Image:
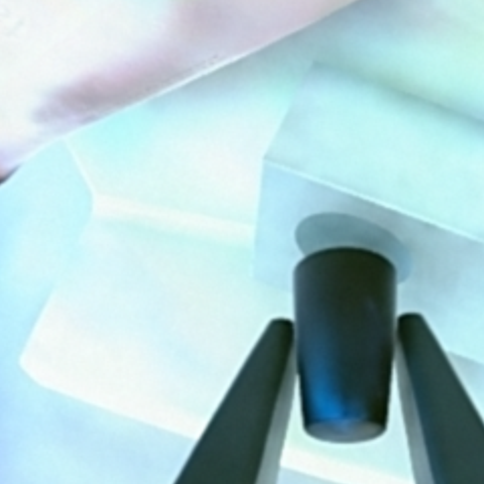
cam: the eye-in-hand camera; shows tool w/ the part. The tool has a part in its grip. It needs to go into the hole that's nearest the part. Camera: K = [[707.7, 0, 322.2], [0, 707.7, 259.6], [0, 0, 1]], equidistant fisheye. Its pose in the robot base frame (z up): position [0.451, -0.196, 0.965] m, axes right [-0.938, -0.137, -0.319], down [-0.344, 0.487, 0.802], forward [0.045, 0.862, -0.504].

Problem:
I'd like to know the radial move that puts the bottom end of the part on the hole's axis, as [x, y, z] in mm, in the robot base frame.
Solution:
[0.1, 0.3, 0.0]

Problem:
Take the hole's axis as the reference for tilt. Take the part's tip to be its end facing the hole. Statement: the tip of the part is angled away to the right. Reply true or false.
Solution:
false

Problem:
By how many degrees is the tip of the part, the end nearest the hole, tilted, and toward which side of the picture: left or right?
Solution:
17° to the left

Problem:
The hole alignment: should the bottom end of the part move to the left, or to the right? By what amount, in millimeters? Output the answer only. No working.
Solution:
0 mm

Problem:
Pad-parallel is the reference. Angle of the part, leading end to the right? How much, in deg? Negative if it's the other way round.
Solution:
-1

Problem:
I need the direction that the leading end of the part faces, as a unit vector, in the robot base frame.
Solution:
[0.30, 0.06, -0.95]

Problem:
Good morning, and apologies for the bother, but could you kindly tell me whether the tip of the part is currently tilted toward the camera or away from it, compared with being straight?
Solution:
Away
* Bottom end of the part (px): (345, 274)
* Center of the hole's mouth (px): (353, 252)
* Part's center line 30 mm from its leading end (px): (345, 404)
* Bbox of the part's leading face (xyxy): [292, 244, 397, 300]
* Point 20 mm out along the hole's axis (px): (324, 329)
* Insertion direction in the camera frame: [0.32, -0.80, 0.50]
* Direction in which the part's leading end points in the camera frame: [0.01, -0.84, 0.55]
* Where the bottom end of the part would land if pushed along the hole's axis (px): (353, 251)
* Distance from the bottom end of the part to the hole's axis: 0 mm
